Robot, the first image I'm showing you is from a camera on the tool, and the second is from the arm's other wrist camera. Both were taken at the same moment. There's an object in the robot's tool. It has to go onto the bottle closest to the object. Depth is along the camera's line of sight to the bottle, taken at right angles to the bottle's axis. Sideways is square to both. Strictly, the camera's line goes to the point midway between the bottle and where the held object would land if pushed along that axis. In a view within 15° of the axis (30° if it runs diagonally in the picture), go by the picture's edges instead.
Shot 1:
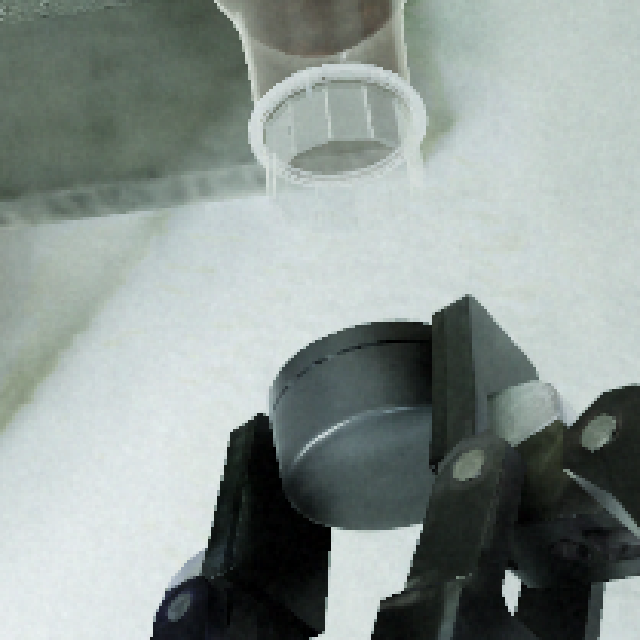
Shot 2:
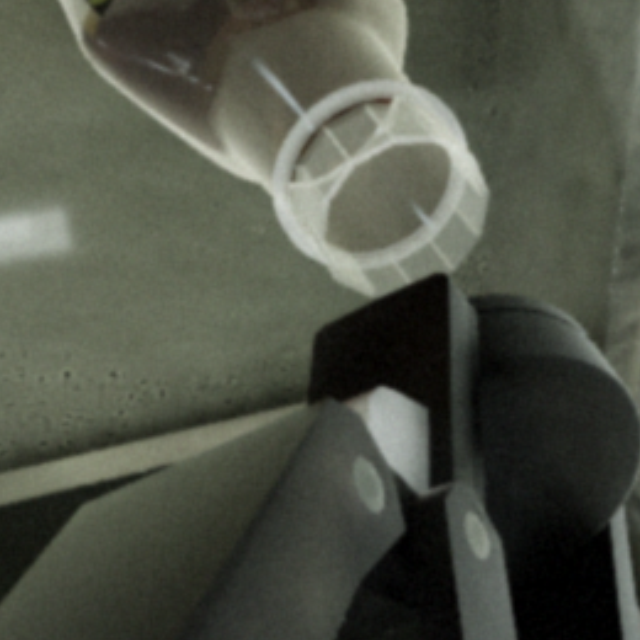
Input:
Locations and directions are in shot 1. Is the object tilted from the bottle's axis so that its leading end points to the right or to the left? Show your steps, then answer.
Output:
Leading end at (376, 389)
10 mm back along its center line: (386, 437)
If it were straight, that would be at (383, 440)
The difference has a component of 3.6 px to the right
At about 5.92 px/mm, that's 3.6 / 5.92 = 0.6 mm
Its back end leans asin(0.6 / 10) = 3° that way, so its leading end points to the left
Final answer: left
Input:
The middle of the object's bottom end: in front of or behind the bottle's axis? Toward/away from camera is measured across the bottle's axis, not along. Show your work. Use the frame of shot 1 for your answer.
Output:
Shot 1: leading end at (376, 389), bottle at (346, 187)
Shot 2: leading end at (472, 407), bottle at (405, 219)
Let g be the gap along the axis, d the offset away from shot 1's camera, and s the offset to the right in shot 1
s ≈ 0.3 mm
In shot 1 it looks 35.5 mm out along the axis: 0.78 g + 0.63 d = 35.5
In shot 2 it looks -9.3 mm across the axis (right is positive): 0.85 d + 0.53 s = -9.3
Solving: g = 54.5 mm, d = -11.1 mm
Final answer: in front
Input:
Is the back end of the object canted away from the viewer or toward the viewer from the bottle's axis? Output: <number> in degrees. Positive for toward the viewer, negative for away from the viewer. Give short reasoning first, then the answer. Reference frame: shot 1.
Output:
Leading end at (376, 389)
10 mm back along its center line: (386, 437)
If it were straight, that would be at (383, 440)
The difference has a component of 2.7 px toward the viewer
At about 2.52 px/mm, that's 2.7 / 2.52 = 1.1 mm
Its back end leans asin(1.1 / 10) = 6° that way, so its leading end points away from the viewer
Final answer: +6
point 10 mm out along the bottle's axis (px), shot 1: (351, 224)
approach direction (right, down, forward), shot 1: [-0.11, -0.79, 0.61]
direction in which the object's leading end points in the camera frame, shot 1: [-0.17, -0.71, 0.69]
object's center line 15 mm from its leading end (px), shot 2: (507, 469)
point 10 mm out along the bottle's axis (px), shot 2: (426, 245)
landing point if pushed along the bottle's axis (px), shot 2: (347, 230)
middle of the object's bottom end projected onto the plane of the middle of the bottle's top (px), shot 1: (342, 153)
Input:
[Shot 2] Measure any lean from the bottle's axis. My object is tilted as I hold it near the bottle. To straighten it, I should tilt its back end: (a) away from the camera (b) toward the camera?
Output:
a
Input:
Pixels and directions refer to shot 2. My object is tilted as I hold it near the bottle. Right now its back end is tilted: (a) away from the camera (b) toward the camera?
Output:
b
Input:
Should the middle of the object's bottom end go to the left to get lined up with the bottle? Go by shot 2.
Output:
no
